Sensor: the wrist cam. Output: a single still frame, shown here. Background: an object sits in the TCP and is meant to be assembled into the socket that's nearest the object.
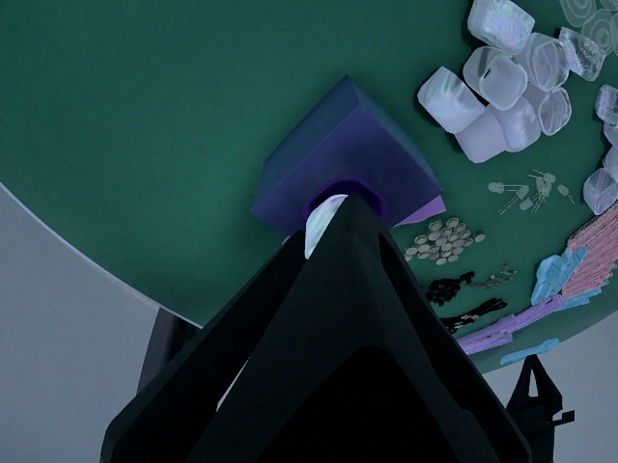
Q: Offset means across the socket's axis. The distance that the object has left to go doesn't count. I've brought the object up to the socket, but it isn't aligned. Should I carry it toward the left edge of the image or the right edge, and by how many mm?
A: The right edge, 2 mm
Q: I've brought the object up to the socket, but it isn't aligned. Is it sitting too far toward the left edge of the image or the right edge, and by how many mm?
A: The left edge, 2 mm
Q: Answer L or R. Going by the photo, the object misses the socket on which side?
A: L
